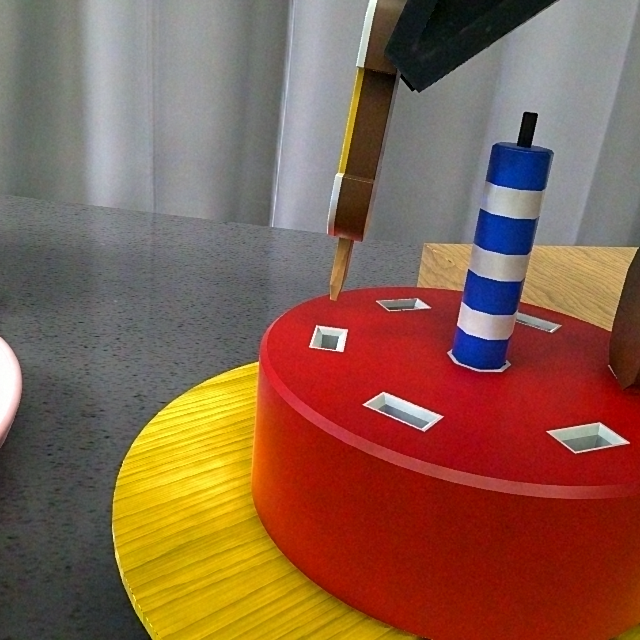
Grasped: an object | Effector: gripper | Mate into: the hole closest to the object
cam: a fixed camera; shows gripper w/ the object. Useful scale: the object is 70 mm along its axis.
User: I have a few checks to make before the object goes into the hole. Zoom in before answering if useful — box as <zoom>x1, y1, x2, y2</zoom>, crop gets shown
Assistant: <zoom>190, 150, 440, 400</zoom>
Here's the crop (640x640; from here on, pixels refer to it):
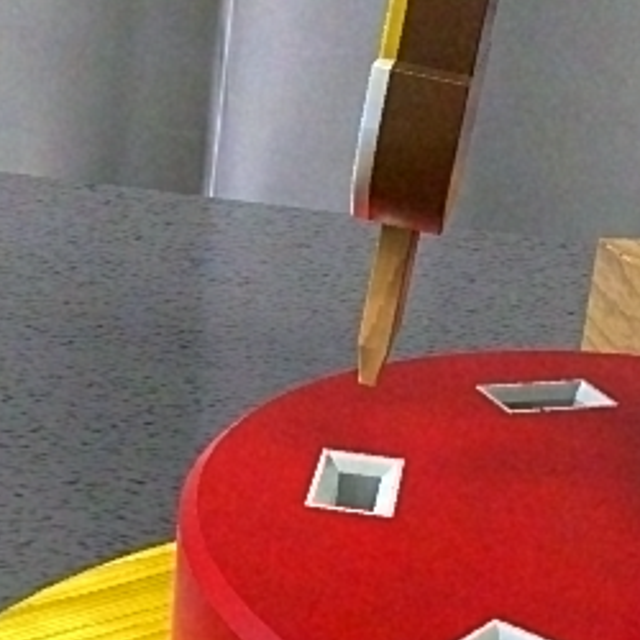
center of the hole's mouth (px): (356, 481)
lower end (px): (371, 374)
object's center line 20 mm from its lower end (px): (414, 164)
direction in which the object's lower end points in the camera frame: [-0.18, 0.91, 0.36]
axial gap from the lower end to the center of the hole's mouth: 10.8 mm
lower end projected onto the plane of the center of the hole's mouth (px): (359, 481)
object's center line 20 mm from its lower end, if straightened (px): (395, 162)
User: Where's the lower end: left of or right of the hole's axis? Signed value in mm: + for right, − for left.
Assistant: 0.3
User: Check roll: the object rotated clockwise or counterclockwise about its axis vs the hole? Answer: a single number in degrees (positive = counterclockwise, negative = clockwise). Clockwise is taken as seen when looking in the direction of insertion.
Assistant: -2
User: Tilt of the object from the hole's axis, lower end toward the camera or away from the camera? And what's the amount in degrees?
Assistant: 0°
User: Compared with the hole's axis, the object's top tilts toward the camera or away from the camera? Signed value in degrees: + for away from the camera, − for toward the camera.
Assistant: 0
